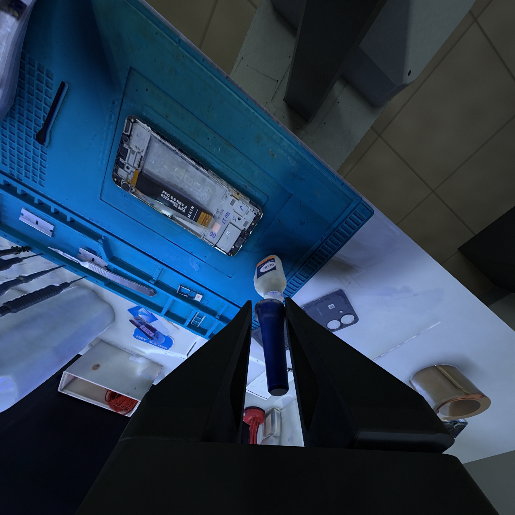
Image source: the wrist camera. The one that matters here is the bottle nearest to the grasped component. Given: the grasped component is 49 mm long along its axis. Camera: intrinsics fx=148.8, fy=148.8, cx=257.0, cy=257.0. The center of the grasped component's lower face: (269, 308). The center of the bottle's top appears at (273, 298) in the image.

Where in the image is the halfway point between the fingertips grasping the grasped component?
(268, 305)
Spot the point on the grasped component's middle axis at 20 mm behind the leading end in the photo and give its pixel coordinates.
(272, 333)
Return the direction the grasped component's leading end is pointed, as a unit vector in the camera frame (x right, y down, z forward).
[-0.02, -0.48, 0.88]
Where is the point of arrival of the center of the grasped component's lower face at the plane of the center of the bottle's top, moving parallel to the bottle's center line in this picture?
(268, 289)
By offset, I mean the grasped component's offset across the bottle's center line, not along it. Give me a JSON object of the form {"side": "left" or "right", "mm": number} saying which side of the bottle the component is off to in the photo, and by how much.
{"side": "left", "mm": 4}
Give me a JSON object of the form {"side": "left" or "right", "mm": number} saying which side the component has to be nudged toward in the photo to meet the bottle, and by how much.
{"side": "right", "mm": 4}
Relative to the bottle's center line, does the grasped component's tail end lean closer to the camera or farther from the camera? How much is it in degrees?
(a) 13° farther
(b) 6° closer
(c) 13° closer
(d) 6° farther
d
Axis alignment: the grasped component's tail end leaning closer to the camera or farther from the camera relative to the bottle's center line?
farther
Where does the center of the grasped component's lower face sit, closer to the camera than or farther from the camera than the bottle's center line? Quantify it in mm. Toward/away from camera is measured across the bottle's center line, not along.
10 mm closer
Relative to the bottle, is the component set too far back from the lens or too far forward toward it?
Too far forward toward the lens, 10 mm.
